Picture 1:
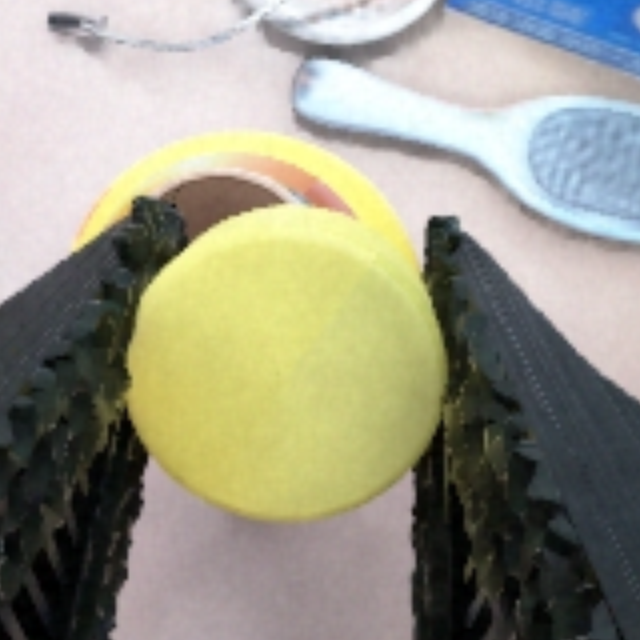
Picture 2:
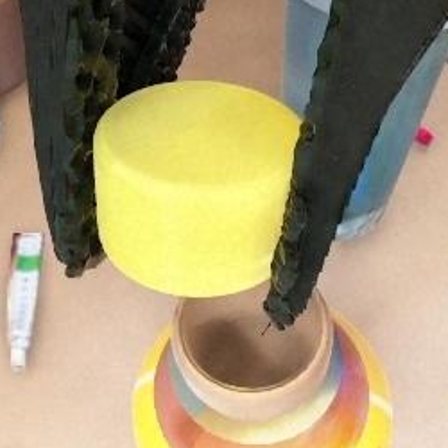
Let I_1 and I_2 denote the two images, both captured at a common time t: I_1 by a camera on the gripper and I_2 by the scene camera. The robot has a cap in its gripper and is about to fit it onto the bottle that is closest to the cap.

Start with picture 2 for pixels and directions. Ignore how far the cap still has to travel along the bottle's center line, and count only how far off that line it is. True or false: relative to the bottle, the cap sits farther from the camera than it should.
True
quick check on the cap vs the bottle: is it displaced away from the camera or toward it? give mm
away from the camera, 12.2 mm
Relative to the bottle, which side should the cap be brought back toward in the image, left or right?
Right
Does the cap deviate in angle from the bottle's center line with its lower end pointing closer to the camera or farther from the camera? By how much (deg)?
Closer, 14°
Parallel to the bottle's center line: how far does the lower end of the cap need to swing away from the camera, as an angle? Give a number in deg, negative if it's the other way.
14
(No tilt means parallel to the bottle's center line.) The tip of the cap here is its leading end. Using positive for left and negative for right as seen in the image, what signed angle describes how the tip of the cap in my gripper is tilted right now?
9°
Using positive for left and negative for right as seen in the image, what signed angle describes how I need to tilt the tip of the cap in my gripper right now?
-9°
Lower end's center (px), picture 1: [293, 341]
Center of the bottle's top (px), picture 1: [218, 266]
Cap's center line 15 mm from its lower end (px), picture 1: [282, 378]
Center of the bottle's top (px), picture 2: [250, 321]
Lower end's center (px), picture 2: [198, 222]
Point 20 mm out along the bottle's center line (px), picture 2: [244, 255]
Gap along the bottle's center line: 11.5 mm
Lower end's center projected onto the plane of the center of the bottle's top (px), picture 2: [206, 261]
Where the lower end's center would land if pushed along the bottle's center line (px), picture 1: [293, 345]
